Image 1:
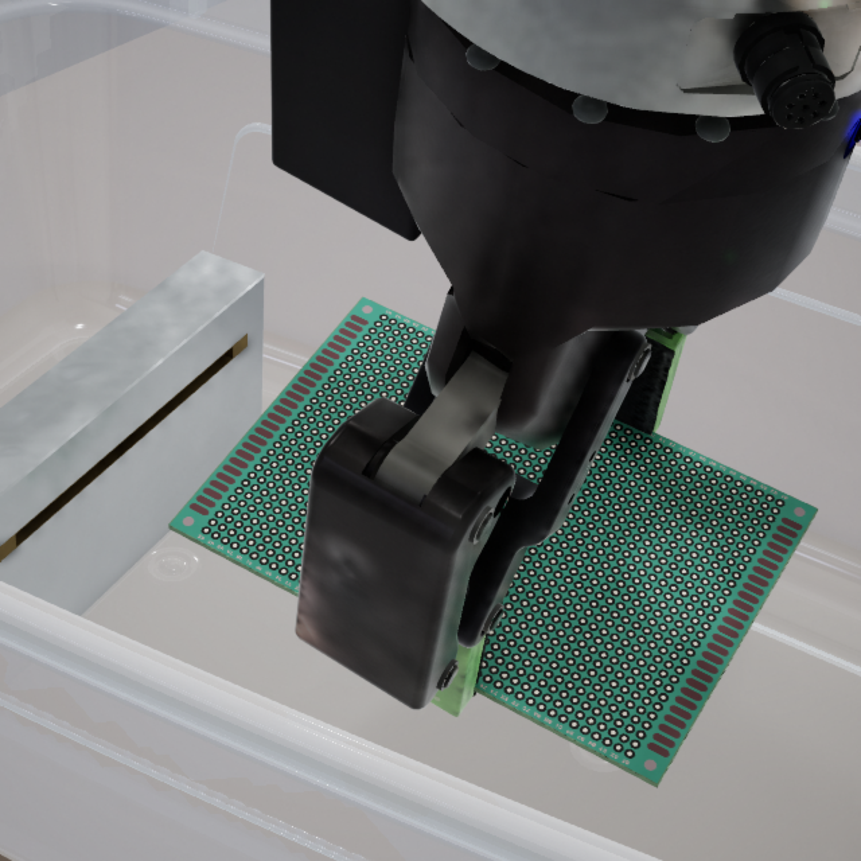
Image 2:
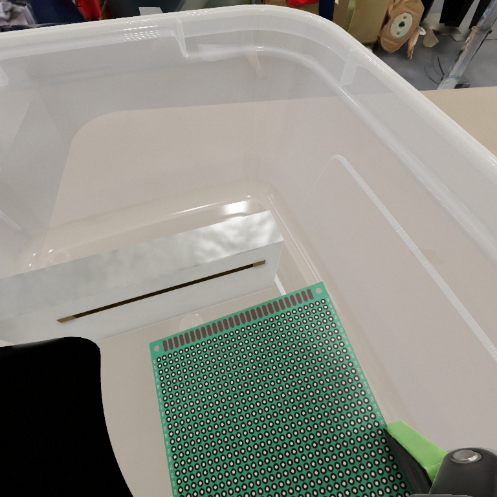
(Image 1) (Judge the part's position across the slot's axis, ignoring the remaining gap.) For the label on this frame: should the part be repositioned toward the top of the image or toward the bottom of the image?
Bottom
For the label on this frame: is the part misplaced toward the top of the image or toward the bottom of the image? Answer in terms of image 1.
Top
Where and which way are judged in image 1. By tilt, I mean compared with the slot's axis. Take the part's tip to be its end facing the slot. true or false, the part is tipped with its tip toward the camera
true
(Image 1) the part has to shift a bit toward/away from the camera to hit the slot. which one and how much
toward, 17 mm
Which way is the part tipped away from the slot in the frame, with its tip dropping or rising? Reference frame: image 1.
rising
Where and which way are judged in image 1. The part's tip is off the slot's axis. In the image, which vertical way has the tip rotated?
Up
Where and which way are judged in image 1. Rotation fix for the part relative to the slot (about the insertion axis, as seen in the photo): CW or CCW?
CW
